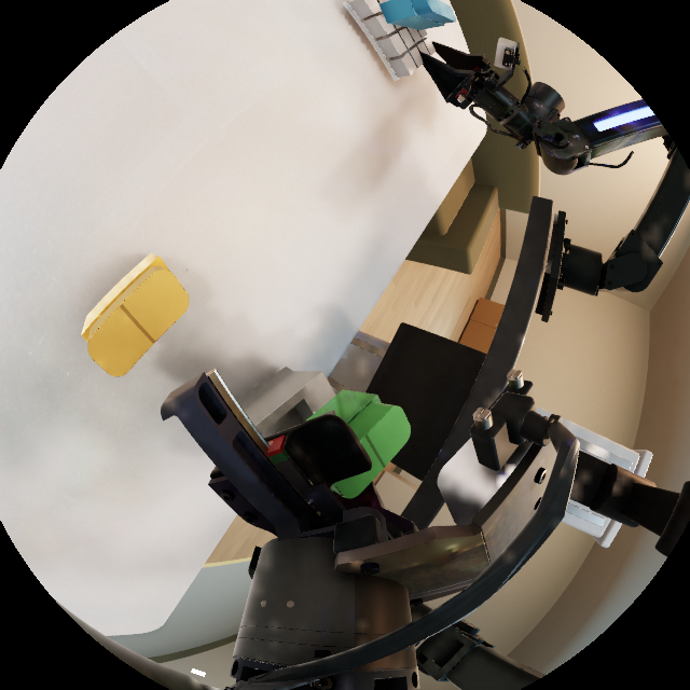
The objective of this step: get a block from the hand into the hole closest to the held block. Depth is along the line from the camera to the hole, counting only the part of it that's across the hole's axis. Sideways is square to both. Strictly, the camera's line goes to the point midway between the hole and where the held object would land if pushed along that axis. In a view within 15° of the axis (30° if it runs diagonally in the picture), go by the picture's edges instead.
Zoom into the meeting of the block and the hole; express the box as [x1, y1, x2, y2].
[190, 290, 450, 550]
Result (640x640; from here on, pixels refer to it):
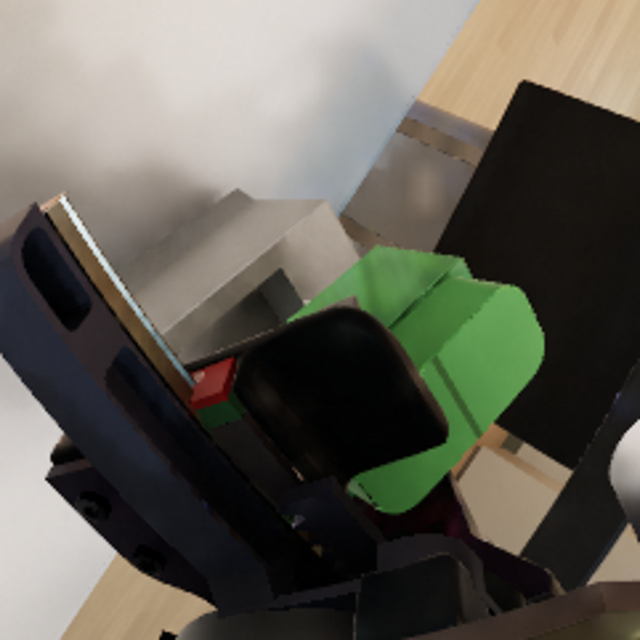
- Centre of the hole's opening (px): (235, 366)
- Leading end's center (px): (327, 347)
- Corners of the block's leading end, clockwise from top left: (218, 376), (377, 244), (420, 320), (277, 451)
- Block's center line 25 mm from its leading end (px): (376, 367)
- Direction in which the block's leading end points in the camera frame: [-0.58, 0.05, 0.81]
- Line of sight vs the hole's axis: 29°
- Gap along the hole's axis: 0.0259 m
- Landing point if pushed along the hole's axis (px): (282, 333)
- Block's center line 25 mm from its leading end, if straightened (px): (381, 363)

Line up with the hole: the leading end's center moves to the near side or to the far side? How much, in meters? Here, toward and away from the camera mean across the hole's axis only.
Near side, 0.0120 m

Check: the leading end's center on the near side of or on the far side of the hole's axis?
Far side

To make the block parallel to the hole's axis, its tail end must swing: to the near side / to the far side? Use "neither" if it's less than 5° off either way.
neither

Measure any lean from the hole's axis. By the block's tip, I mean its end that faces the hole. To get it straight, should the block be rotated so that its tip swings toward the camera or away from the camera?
Toward the camera

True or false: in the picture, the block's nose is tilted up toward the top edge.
True

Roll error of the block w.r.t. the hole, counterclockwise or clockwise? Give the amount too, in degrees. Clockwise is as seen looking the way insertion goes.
0°

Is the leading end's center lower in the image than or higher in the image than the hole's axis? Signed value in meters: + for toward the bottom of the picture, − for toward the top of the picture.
-0.0155

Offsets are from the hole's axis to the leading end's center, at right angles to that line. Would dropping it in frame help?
Yes

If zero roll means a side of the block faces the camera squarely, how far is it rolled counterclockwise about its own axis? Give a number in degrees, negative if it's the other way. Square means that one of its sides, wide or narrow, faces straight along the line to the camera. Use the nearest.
-29
